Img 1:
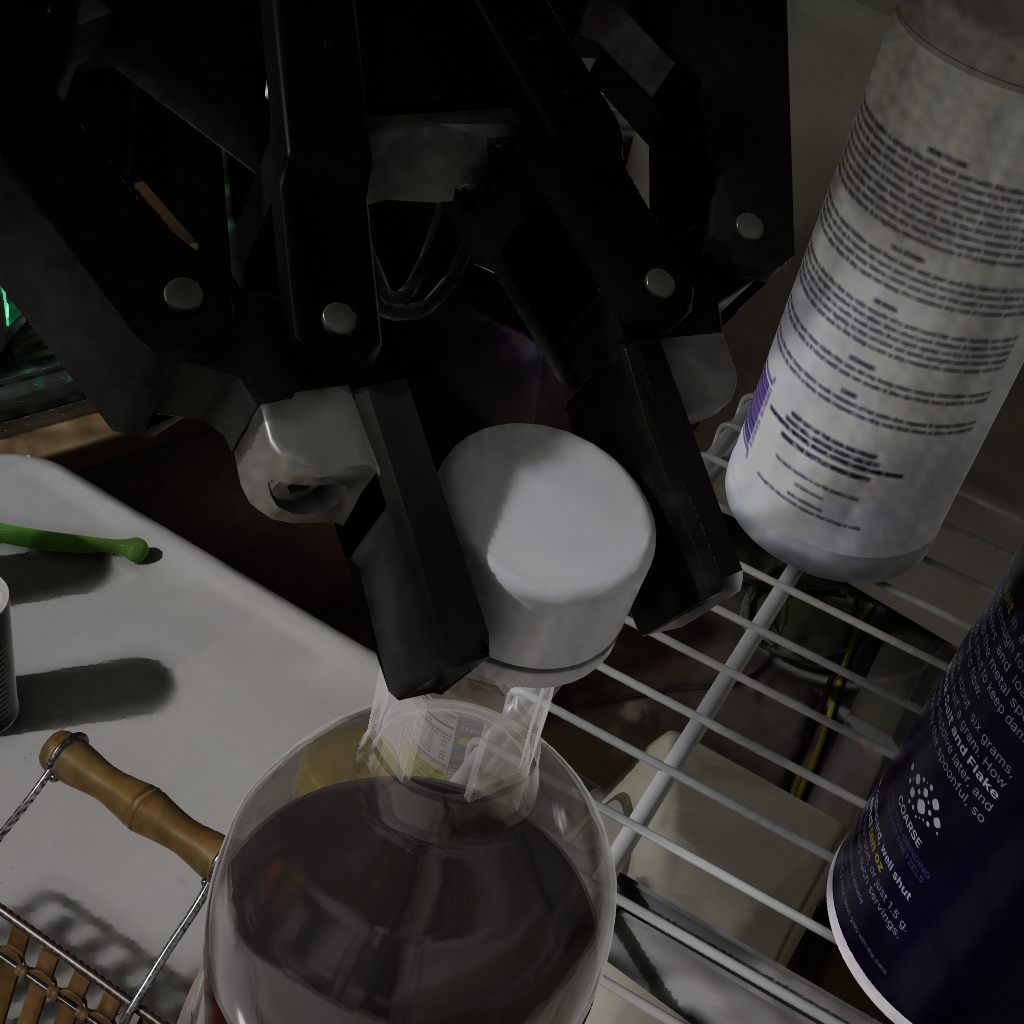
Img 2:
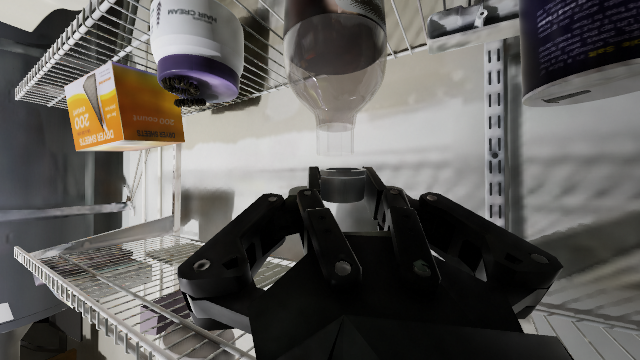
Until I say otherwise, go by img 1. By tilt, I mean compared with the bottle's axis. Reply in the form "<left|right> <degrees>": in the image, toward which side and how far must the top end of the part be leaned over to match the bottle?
left 6

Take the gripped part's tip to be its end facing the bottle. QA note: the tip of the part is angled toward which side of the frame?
Left

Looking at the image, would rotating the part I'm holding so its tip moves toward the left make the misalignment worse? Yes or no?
Yes

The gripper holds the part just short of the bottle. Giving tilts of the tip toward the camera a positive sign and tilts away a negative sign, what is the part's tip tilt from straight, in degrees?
-6°

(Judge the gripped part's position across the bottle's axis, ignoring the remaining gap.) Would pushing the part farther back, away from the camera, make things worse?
Yes

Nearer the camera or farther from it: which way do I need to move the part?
Nearer the camera.

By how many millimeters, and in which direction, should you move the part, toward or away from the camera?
4 mm toward the camera

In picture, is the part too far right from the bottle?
Yes
